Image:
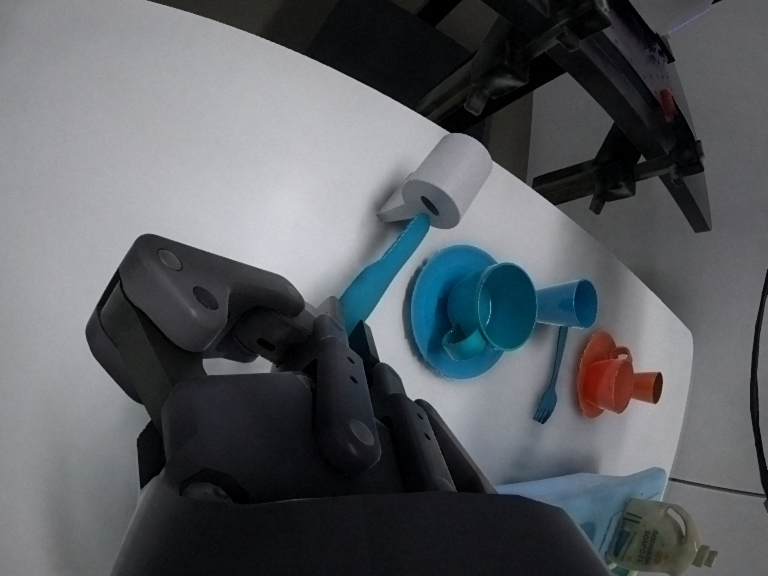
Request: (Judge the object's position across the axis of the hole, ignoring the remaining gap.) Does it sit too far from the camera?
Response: Yes.

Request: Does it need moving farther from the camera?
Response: No.

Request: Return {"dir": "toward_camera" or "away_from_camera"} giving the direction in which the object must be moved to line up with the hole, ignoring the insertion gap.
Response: {"dir": "toward_camera"}

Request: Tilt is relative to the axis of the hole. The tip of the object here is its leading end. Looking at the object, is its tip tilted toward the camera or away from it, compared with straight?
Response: away

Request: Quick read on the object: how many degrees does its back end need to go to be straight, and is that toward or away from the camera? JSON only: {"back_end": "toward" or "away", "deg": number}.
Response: {"back_end": "away", "deg": 11}

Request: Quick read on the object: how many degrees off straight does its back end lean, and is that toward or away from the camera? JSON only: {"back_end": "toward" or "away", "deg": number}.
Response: {"back_end": "toward", "deg": 11}
